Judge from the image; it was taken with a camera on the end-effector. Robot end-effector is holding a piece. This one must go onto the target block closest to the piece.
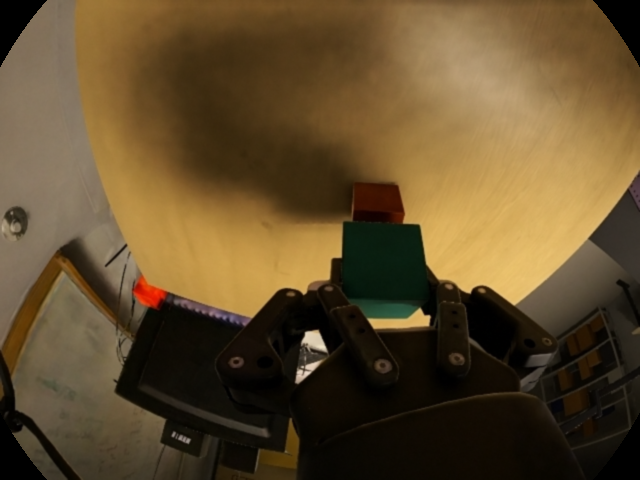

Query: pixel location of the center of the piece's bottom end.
(377, 241)

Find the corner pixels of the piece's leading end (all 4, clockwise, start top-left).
(342, 220), (420, 223), (403, 257), (341, 255)

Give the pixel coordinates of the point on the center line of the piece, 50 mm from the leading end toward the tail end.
(379, 310)

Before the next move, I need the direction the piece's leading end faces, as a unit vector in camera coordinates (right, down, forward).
[0.08, -0.86, 0.50]

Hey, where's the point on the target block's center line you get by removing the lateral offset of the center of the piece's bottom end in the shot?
(377, 248)

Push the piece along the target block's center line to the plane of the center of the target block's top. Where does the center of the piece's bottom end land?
(376, 223)

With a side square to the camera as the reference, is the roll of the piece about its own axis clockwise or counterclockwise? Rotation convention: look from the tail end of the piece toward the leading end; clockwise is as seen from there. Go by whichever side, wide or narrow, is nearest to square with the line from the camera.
clockwise

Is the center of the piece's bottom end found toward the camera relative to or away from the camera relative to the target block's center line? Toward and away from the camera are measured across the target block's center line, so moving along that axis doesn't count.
toward

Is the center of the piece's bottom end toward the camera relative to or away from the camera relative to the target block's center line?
toward

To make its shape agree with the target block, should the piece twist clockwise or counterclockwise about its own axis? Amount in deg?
0°

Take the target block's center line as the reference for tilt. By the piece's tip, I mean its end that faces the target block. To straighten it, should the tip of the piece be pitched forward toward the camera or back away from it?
The tip should be pitched back away from the camera.

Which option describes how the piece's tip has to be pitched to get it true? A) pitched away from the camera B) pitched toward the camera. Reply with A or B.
A
